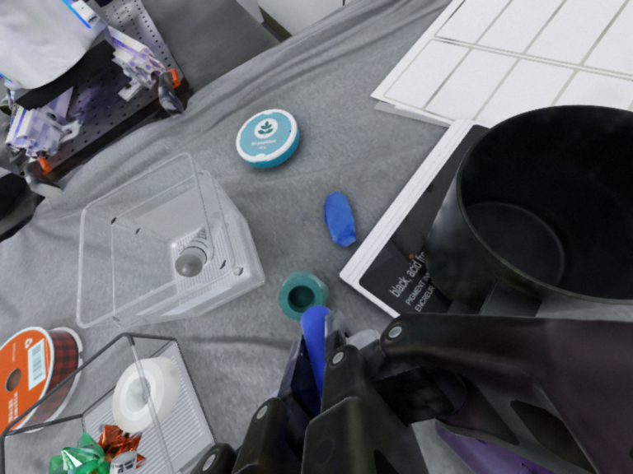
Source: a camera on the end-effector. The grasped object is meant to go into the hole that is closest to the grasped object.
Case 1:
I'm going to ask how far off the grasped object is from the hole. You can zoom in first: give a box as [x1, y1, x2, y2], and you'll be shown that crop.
[260, 270, 370, 380]
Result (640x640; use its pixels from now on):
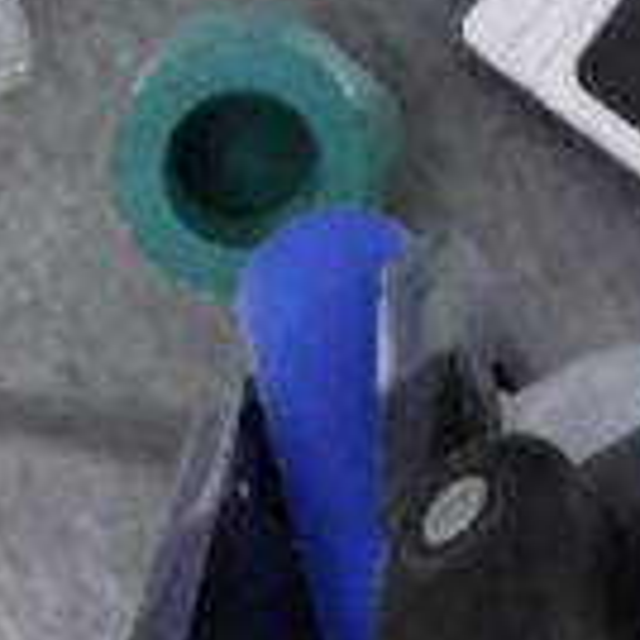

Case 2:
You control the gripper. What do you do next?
Swing the grasped object's tail end 9° to the left and 23° nearer to the camera, pivoting on its leading end. Shift the grasped object 8.1 mm to the left and 1.7 mm nearer to the camera. Then push it straight in.

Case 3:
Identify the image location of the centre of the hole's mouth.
(241, 169)

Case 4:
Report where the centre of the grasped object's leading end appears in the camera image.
(328, 283)

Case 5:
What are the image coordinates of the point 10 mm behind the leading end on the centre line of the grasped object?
(355, 365)

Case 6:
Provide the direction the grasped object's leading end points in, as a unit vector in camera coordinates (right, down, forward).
[-0.22, -0.38, 0.90]

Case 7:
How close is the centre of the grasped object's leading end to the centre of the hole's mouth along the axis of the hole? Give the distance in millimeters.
34.3 mm

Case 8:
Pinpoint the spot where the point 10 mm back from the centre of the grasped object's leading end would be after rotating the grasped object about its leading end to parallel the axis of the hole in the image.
(335, 326)

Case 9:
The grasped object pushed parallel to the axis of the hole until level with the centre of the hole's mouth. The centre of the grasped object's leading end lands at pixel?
(312, 178)

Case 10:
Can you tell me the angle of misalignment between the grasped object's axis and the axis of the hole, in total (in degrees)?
24
